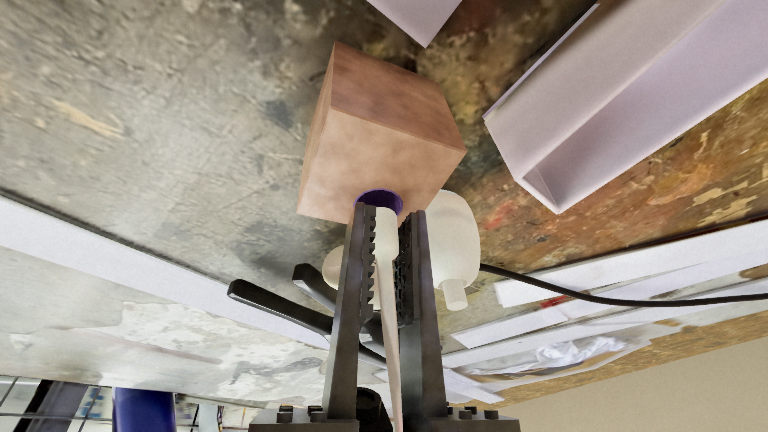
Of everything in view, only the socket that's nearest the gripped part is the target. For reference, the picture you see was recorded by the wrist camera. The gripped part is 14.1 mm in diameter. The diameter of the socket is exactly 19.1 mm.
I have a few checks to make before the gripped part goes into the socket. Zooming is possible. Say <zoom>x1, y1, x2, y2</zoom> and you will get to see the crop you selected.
<zoom>230, 120, 460, 350</zoom>
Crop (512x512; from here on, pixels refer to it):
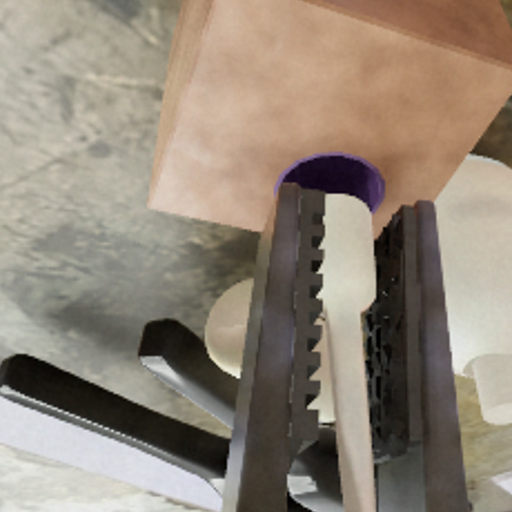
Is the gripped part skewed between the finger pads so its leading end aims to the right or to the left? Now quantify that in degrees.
1 degree left
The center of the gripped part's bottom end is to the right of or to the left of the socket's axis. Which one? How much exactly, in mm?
0.1 mm right
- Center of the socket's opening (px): (329, 193)
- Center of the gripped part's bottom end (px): (333, 220)
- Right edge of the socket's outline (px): (381, 188)
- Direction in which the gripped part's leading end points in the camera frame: [-0.08, -0.72, 0.68]
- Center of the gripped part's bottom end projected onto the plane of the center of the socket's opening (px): (331, 200)
